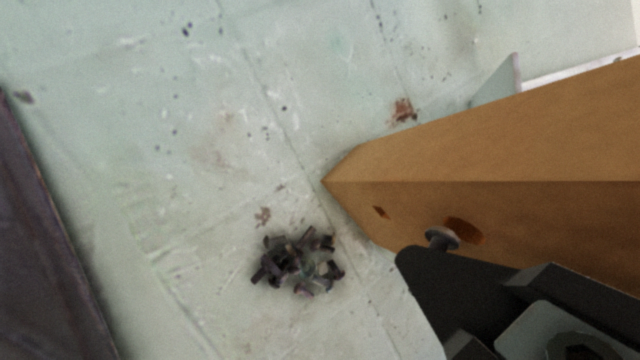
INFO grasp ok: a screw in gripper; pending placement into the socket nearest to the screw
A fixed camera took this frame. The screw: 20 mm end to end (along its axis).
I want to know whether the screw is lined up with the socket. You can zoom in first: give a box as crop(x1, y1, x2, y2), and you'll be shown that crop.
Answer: crop(410, 160, 510, 260)
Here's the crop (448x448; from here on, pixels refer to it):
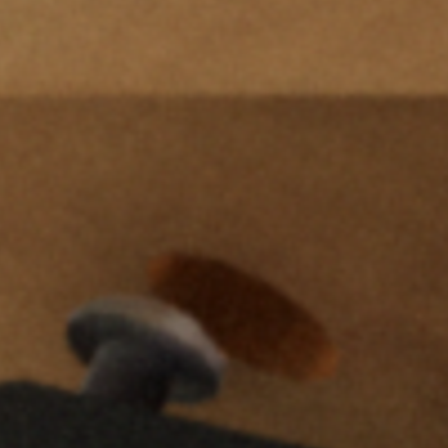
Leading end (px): [153, 327]
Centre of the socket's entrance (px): [237, 316]
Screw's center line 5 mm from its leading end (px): [124, 389]
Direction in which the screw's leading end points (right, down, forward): [0.60, -0.67, 0.43]
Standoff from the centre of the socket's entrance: 4.1 mm
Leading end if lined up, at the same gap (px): [200, 364]
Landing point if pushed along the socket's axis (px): [190, 281]

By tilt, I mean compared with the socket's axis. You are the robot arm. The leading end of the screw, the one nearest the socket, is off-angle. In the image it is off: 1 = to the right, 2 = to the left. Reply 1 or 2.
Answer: 2

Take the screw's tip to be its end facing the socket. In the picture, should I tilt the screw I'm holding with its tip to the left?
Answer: No

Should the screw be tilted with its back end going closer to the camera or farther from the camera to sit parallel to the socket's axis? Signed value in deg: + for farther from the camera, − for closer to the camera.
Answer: 9

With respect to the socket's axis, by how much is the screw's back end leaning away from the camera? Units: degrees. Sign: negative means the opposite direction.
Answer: -9
